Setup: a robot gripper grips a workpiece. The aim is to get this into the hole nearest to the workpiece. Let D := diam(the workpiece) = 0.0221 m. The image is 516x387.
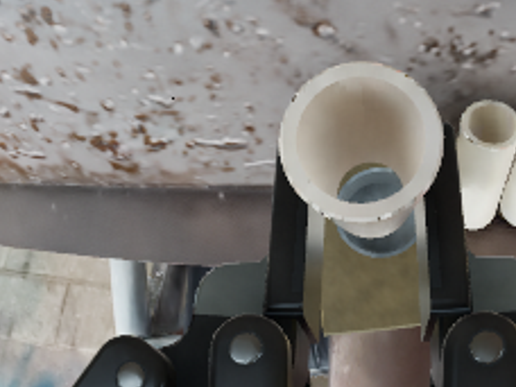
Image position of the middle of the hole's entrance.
x=380, y=211

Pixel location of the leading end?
x=370, y=195

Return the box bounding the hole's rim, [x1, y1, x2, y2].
[338, 171, 422, 253]

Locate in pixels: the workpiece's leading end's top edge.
x=369, y=153

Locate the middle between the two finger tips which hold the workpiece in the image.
x=367, y=150

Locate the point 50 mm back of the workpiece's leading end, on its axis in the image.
x=364, y=158

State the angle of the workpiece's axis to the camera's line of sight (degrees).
7°

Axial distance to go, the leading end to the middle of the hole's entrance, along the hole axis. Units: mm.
Unclear from nearly end-on: probably 21 to 37 mm. A look from the side would help.

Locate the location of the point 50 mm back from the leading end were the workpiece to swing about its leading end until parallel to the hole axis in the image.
x=361, y=122

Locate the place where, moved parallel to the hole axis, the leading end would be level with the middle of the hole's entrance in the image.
x=372, y=213

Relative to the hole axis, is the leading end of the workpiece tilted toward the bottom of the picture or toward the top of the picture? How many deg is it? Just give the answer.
Up, 7°

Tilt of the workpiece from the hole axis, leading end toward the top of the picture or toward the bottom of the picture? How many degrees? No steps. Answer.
Up, 7°

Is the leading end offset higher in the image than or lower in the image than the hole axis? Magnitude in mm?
Lower, 0.5 mm

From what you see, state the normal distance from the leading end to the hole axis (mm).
2.4 mm
